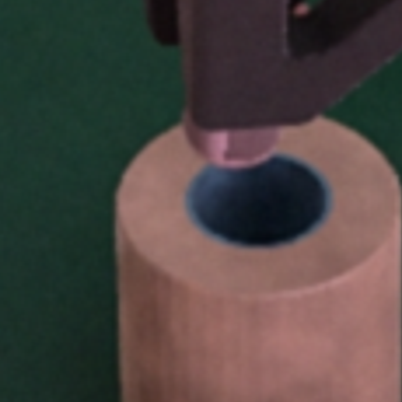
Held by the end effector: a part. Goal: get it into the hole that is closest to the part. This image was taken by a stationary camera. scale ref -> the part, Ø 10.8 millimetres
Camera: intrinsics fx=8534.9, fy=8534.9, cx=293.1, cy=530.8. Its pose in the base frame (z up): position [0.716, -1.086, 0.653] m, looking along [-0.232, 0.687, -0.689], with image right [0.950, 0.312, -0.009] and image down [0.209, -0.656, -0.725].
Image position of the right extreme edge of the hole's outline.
(326,198)
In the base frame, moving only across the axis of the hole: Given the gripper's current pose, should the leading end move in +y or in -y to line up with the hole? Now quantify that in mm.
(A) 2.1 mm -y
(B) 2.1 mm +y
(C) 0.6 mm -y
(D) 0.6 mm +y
B
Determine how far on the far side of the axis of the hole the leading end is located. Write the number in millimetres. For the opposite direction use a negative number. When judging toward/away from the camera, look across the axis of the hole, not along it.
-1.3
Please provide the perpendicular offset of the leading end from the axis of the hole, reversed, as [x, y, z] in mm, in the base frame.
[2.3, 2.1, 0.0]
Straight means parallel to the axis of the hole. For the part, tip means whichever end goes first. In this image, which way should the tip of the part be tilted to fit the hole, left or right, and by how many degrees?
Right, 5 degrees
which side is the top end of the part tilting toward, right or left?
right
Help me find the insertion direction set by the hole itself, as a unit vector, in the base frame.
[0.00, 0.00, -1.00]
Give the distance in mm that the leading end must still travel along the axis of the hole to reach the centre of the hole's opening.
10.5 mm
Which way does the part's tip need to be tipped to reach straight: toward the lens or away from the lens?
Toward the lens, by 8°.
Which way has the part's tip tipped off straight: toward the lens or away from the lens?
Away from the lens, by 8°.
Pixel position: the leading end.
(231,135)
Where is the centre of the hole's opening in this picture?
(258,199)
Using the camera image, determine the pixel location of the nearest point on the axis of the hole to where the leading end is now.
(257,127)
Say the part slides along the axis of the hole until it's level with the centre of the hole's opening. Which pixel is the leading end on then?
(232,207)
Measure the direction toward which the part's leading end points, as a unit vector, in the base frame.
[-0.13, 0.10, -0.99]
